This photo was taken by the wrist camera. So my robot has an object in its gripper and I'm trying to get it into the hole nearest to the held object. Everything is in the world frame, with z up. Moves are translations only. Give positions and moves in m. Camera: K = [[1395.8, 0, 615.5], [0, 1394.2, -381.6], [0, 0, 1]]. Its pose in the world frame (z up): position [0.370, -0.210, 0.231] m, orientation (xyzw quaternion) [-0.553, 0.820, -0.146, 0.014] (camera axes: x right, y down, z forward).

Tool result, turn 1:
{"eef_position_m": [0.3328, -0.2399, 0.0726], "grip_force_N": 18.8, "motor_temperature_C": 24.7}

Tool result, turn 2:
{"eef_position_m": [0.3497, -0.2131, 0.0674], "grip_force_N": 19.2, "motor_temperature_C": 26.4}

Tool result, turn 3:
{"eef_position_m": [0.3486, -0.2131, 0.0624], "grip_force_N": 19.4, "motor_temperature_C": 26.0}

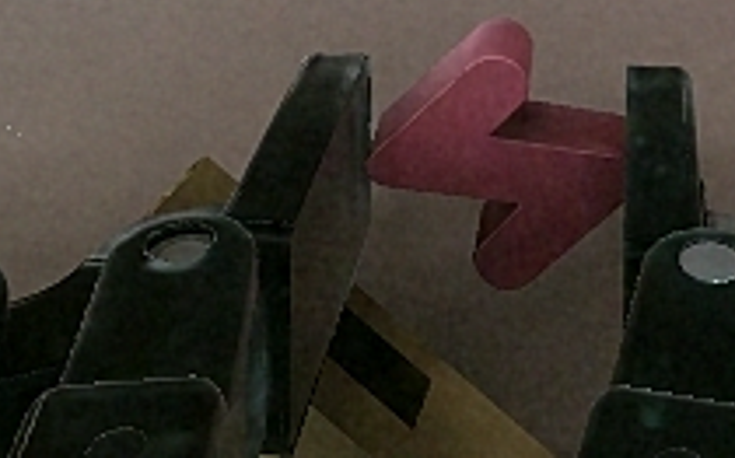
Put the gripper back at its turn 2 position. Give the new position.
[0.3497, -0.2131, 0.0674]

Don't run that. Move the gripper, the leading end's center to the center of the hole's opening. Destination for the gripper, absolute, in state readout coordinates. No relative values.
[0.3423, -0.1989, 0.0646]
